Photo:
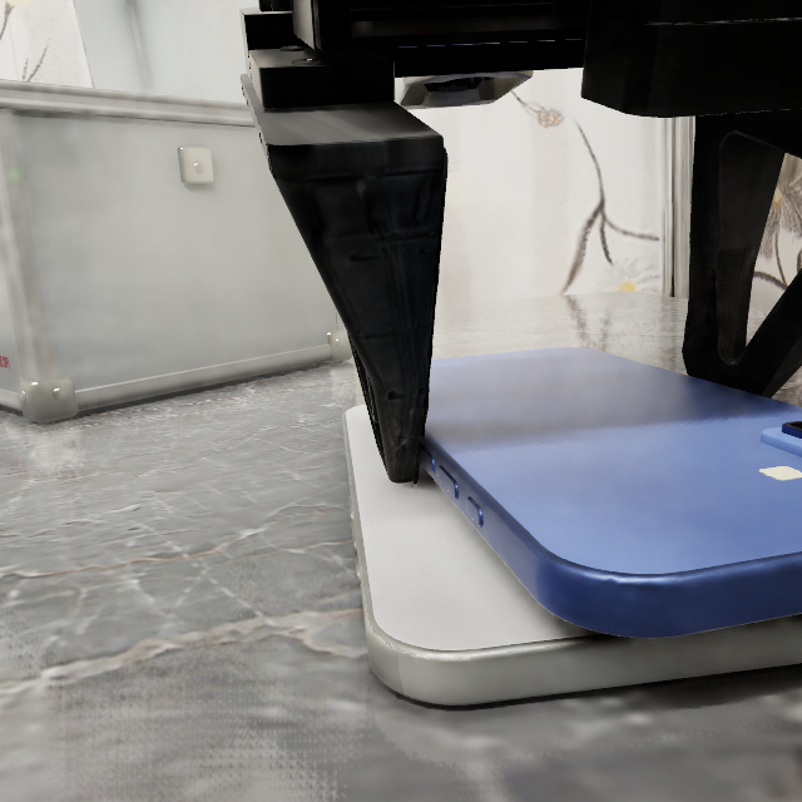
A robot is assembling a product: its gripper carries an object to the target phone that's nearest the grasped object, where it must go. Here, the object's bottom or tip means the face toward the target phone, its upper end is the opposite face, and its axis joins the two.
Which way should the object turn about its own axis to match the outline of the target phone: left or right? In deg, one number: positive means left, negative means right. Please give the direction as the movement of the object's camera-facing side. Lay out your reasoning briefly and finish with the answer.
Across its bottom, its midline runs from [414, 460] to [734, 420]
Matched to the target phone, that would run from [410, 454] to [745, 424]
So it's rolled about 6° right
So: 6
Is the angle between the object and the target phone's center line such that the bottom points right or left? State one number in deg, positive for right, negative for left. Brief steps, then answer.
Bottom at [581, 439]
10 mm back along its center line: [581, 392]
If it were straight, that would be at [580, 392]
The difference has a component of 0.2 px right
At about 5.03 px/mm, that's 0.2 / 5.03 = 0.0 mm
Its upper end leans asin(0.0 / 10) = 0° that way
So: 0
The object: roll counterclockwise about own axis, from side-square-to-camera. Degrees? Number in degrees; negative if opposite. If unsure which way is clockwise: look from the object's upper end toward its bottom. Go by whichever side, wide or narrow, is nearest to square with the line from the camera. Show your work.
Across its bottom, its midline runs from [414, 460] to [734, 420]
Square to the camera, that would run from [413, 438] to [769, 439]
So it's rolled about 26° counterclockwise
So: 26
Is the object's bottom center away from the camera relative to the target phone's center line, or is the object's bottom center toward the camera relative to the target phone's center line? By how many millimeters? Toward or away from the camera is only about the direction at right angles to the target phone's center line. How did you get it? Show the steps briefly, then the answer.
Bottom at [581, 439], target phone at [511, 459]
Gap along the axis ≈ 5.8 mm
Pushed straight on, it lands at [582, 466]
Its miss has a component of 7.0 px toward the camera
Scale that way ≈ 1.4 px/mm
Offset = 7.0 / 1.4 = 5.0 mm
So: Toward, 5.0 mm
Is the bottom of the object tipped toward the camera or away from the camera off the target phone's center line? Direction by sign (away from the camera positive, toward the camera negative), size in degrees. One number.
0
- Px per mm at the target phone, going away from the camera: 1.4
